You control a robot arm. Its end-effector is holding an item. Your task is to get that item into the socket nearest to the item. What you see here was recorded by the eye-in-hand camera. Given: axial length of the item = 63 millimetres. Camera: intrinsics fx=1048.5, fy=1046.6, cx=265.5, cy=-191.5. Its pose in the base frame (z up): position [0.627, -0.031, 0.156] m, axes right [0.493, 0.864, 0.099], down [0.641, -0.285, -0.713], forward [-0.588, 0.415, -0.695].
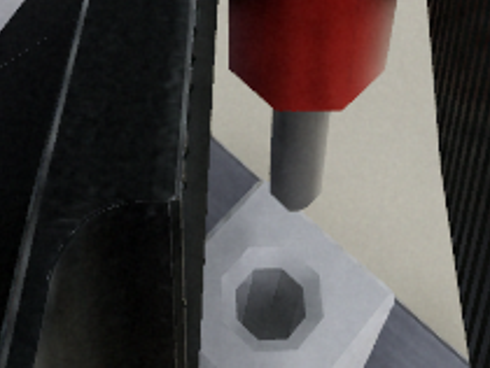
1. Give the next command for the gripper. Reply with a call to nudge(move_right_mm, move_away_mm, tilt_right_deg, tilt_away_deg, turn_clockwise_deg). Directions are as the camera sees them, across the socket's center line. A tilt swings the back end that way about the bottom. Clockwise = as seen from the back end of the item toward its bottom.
nudge(0.4, -4.4, 5, 1, 0)
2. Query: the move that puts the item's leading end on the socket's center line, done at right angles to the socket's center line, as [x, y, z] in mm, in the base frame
[3.4, -2.9, 0.0]
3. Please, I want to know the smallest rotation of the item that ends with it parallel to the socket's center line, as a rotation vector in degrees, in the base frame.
[-4, 3, 0]
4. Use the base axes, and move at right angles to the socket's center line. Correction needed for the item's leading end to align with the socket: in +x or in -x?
+x
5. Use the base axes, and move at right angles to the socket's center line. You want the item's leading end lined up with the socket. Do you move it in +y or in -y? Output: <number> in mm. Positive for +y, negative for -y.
-3
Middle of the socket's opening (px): (271, 297)
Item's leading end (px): (293, 202)
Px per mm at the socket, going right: 7.8
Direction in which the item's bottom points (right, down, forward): [-0.02, 0.72, 0.69]
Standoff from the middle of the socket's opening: 18 mm
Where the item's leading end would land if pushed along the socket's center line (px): (277, 263)
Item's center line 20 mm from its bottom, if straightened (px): (315, 118)
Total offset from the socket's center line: 4 mm
